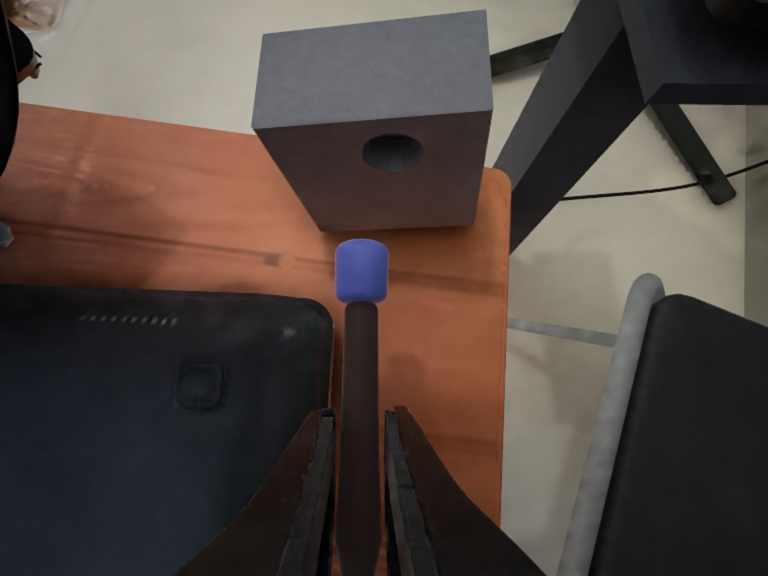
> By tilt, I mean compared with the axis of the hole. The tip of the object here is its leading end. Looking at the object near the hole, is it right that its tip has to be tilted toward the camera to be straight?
No
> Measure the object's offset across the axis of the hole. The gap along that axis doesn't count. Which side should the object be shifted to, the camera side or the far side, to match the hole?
The far side, 4.5 mm.
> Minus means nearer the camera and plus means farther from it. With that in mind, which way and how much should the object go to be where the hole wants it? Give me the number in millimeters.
+4.5 mm
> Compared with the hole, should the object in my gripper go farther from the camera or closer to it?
It should go farther from the camera.
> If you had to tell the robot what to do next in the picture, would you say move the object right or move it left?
I'd say move it right.
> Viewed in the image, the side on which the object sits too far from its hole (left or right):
Left
